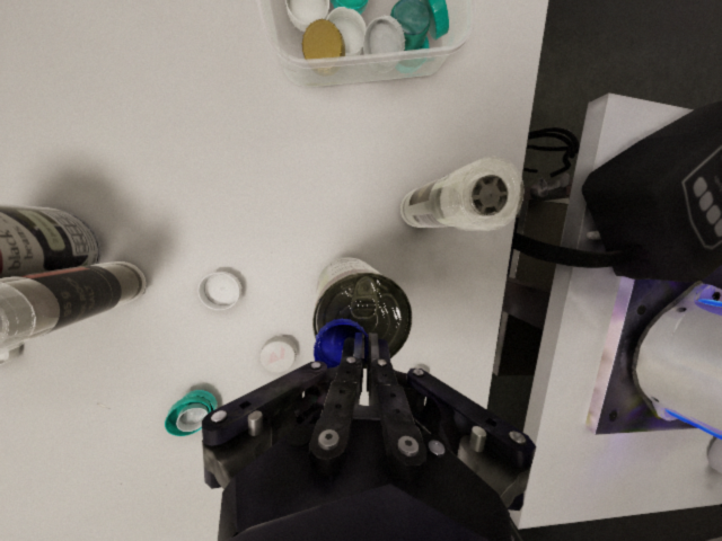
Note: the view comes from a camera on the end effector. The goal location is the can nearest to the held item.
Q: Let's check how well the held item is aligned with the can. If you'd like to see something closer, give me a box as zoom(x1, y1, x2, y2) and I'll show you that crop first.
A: zoom(240, 210, 490, 460)
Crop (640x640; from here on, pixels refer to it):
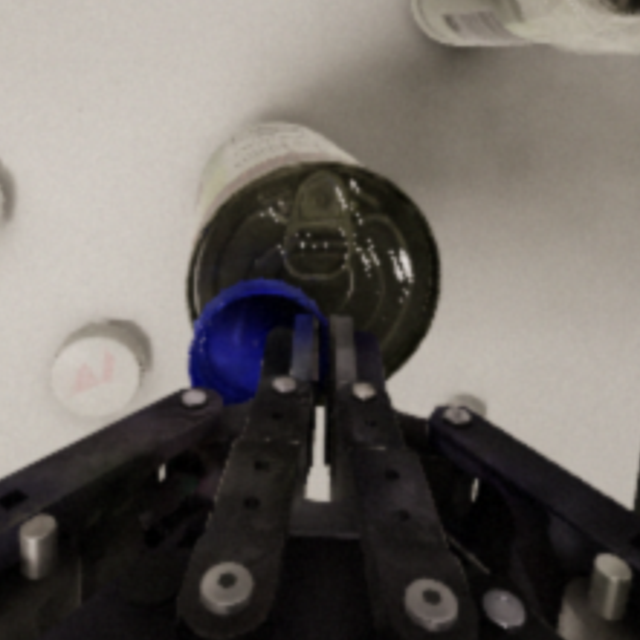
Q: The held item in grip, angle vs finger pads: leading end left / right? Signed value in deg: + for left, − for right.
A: +10
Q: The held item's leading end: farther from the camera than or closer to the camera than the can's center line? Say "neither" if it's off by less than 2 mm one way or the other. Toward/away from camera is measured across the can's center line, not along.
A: Farther
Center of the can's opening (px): [317, 287]
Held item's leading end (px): [259, 341]
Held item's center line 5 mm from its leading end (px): [260, 349]
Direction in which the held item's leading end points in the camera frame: [-0.16, -0.16, 0.97]
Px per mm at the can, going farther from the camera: 3.3
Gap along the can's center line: 2 mm
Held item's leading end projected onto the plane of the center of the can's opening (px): [258, 339]
